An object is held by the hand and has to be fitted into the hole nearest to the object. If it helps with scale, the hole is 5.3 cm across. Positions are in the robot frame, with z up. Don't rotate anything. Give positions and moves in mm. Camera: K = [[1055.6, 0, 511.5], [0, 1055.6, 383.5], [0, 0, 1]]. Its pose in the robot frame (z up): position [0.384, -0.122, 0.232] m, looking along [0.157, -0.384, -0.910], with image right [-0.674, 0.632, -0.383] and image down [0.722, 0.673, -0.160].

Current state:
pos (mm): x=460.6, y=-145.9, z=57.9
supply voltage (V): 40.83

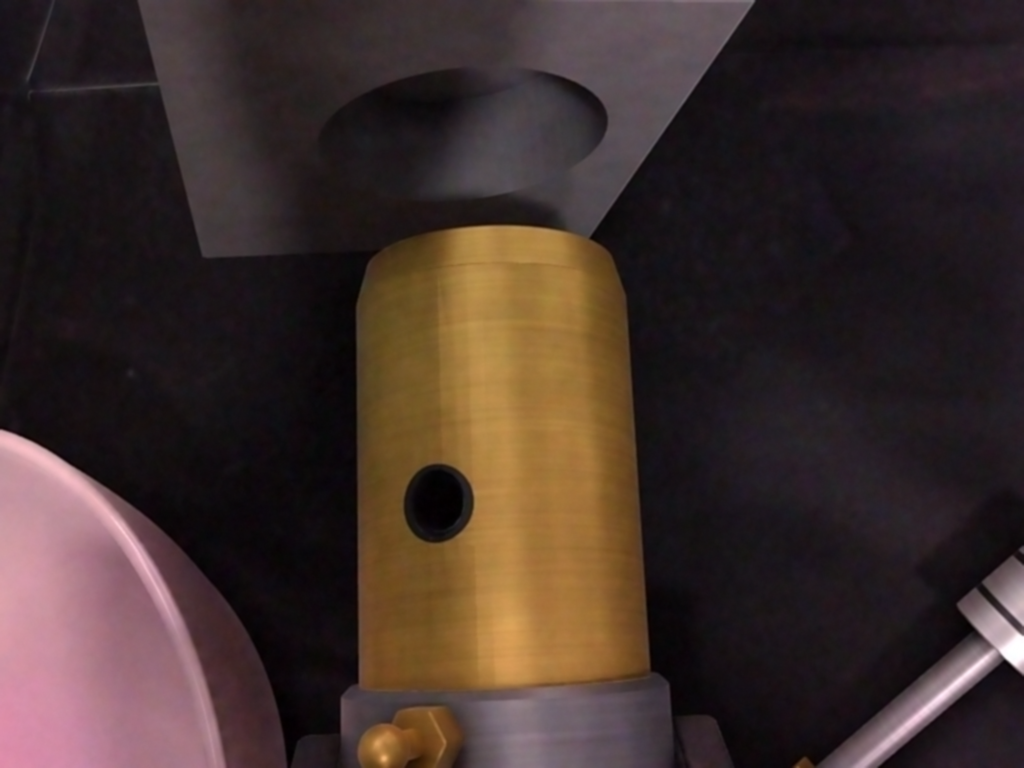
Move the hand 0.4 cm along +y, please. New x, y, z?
x=460.6, y=-141.9, z=57.9
